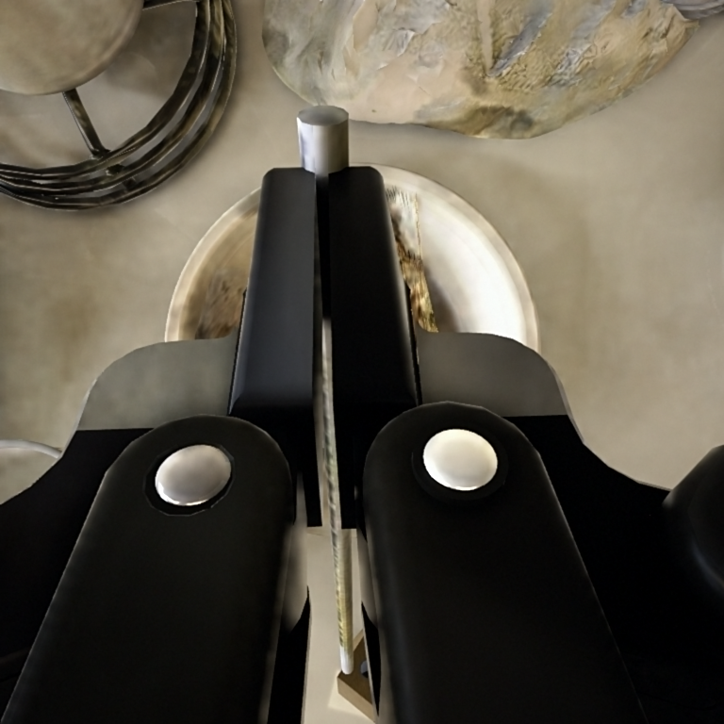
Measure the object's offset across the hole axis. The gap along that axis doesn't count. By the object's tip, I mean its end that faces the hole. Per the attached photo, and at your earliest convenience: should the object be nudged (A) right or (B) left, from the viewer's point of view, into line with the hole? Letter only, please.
A

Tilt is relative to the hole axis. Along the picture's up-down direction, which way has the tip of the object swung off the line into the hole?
Downward

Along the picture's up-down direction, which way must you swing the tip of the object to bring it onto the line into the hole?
Upward
